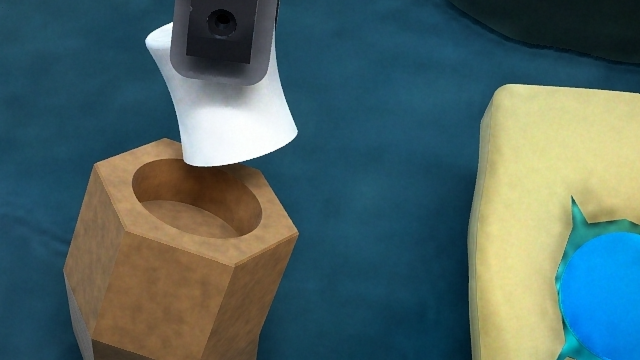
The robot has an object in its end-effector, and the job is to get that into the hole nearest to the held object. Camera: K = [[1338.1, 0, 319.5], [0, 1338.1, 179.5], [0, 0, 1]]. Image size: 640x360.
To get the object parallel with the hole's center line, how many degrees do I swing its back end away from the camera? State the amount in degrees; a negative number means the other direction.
-10

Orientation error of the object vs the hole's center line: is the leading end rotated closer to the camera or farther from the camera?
closer

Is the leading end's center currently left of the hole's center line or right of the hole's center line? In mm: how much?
5.4 mm right

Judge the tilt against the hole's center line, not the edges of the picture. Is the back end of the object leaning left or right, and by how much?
Left, 32°

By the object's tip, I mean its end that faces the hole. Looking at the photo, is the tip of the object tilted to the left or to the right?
To the right.

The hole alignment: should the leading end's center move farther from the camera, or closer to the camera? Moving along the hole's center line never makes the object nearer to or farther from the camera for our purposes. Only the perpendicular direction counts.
closer

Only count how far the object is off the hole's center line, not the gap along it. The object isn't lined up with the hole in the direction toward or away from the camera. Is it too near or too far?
Too far
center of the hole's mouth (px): [197, 197]
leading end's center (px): [240, 144]
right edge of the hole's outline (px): [261, 219]
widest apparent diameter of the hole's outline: 136 px
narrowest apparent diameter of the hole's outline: 71 px
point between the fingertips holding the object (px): [227, 29]
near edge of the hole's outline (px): [185, 232]
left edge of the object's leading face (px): [184, 155]
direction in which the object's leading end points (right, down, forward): [0.22, 0.92, 0.31]
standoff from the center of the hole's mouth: 8.8 mm
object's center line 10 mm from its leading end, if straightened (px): [252, 109]
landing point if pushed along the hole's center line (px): [230, 173]
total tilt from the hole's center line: 34°
